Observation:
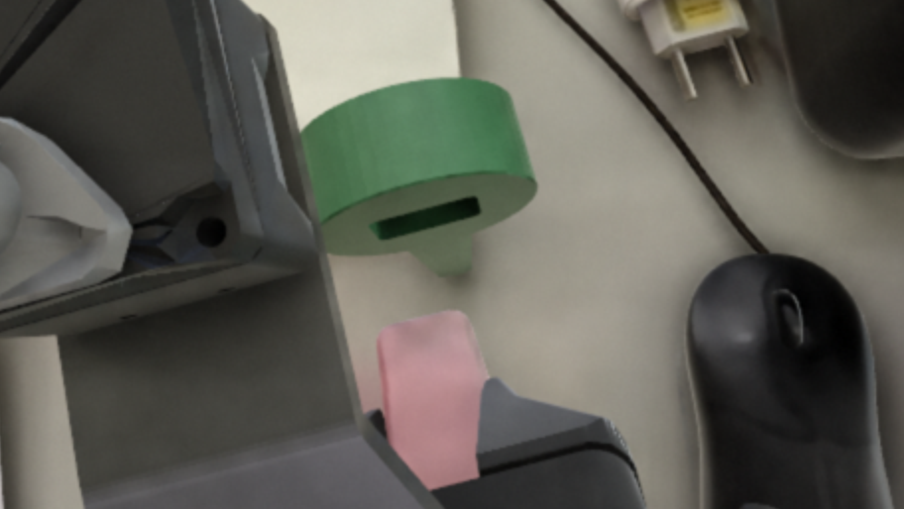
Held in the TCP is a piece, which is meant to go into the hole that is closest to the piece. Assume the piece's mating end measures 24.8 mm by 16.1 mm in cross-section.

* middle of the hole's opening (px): (426, 219)
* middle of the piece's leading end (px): (421, 319)
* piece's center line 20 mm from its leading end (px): (440, 404)
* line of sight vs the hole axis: 74°
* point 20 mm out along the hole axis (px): (445, 296)
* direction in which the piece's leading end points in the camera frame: [-0.24, -0.92, 0.31]
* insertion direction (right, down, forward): [-0.24, -0.91, 0.33]
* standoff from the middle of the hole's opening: 24.2 mm
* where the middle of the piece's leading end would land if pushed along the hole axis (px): (399, 225)
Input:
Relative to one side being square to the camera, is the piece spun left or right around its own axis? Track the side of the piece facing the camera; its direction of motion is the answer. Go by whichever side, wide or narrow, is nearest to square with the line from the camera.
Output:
left
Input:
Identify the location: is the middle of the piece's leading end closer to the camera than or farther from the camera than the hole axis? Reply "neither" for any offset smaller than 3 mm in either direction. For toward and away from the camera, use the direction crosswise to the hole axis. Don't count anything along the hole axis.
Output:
neither
